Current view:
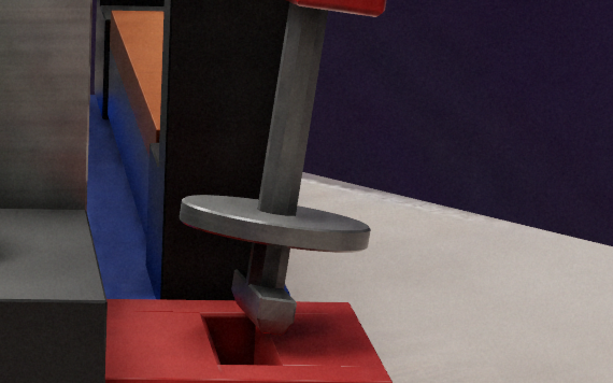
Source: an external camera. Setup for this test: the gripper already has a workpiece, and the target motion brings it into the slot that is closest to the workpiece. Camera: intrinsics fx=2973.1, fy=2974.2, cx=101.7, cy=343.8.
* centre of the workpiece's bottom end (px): (259, 320)
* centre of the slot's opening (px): (239, 337)
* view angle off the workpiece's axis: 81 degrees
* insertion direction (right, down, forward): [-0.03, 0.97, 0.26]
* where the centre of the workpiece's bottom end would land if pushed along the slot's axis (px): (258, 334)
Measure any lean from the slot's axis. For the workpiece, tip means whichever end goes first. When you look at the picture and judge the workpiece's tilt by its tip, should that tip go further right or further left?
The tip should go further right.
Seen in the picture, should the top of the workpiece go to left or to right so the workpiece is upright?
left
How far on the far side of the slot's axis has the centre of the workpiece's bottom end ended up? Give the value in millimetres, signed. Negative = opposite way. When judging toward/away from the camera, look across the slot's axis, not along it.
2.1
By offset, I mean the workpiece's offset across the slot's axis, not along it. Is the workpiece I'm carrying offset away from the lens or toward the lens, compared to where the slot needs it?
It's offset away from the lens.
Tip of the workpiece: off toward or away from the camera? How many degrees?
Toward, 6°
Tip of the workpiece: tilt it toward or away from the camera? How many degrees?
Away, 6°
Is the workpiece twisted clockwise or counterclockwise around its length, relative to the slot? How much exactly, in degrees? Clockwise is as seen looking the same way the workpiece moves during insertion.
counterclockwise, 2 degrees
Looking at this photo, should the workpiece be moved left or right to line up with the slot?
It should be moved left.
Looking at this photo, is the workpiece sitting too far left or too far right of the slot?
It's sitting too far right.
